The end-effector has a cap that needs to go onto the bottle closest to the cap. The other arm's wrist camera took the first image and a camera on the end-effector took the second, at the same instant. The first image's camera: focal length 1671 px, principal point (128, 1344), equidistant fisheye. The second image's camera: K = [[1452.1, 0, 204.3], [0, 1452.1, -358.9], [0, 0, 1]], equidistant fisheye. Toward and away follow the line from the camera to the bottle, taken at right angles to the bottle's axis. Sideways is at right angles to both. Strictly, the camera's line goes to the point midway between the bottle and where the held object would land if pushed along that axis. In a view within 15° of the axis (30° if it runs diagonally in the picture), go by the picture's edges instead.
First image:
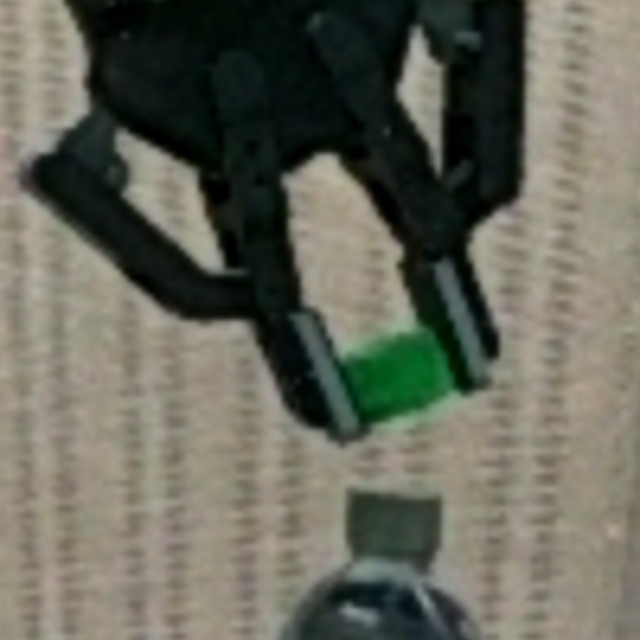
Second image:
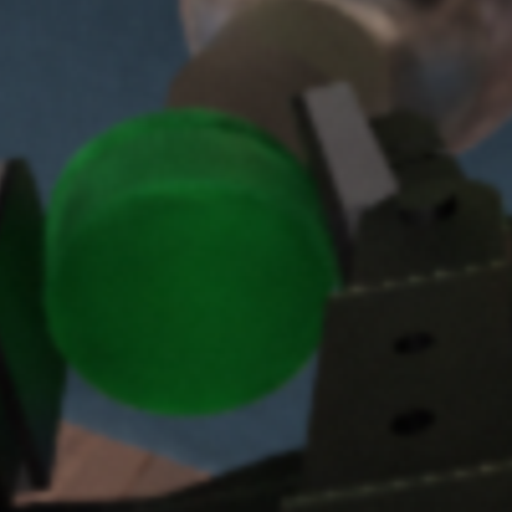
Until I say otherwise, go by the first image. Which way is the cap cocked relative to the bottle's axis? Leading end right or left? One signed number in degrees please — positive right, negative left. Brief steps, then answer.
Leading end at (402, 406)
10 mm back along its center line: (388, 372)
If it were straight, that would be at (405, 370)
The difference has a component of 16.7 px left
At about 3.87 px/mm, that's 16.7 / 3.87 = 4.3 mm
Its back end leans asin(4.3 / 10) = 25° that way, so its leading end points right
Final answer: +25

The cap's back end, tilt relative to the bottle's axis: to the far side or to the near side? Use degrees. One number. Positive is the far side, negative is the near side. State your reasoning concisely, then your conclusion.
If it were straight, the cap would be seen about 87° from end-on
It's seen about 81° from end-on
Its back end leans 87 - 81 = 6° to the near side, so its leading end points to the far side
Final answer: -6

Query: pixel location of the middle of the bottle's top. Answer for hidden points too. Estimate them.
(395, 490)

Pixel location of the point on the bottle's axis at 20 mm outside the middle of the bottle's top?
(400, 417)

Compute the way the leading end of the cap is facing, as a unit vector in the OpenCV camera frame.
[0.42, 0.71, 0.56]

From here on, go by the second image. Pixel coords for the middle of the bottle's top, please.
(259, 133)

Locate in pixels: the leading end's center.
(183, 226)

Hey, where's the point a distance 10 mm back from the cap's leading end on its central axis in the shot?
(187, 272)

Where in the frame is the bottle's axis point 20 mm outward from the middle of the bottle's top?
(197, 213)

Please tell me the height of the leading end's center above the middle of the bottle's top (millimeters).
23.0 mm

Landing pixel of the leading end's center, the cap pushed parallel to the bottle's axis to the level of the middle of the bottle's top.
(256, 133)

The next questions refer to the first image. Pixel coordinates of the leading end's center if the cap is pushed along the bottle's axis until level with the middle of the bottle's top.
(397, 490)

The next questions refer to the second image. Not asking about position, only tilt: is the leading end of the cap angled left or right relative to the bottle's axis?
left

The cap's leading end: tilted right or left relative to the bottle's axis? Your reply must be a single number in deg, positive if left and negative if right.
+20

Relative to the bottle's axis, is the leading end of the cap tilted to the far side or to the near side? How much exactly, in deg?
far side, 17°
